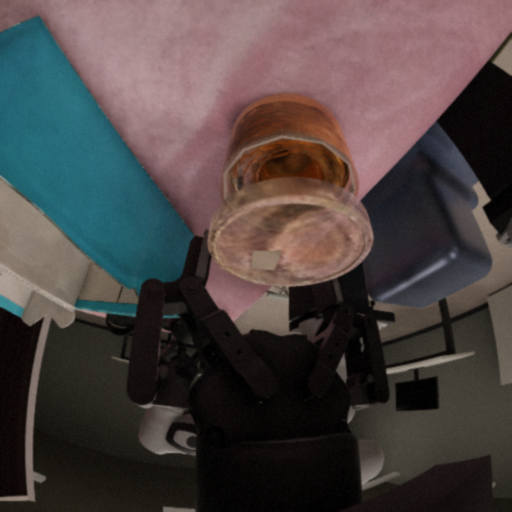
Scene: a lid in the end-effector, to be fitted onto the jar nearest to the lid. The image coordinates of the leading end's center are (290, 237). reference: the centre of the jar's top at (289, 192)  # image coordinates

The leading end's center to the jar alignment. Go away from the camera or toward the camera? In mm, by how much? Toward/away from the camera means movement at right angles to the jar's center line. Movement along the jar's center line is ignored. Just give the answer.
6.8 mm toward

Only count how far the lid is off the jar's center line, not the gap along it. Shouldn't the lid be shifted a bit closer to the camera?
Yes
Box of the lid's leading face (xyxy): [210, 176, 369, 272]
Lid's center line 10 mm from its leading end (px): (290, 252)
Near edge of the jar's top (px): (286, 136)
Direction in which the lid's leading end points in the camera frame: [0.04, -0.86, 0.50]
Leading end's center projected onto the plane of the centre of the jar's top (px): (289, 200)
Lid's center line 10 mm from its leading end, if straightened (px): (290, 252)
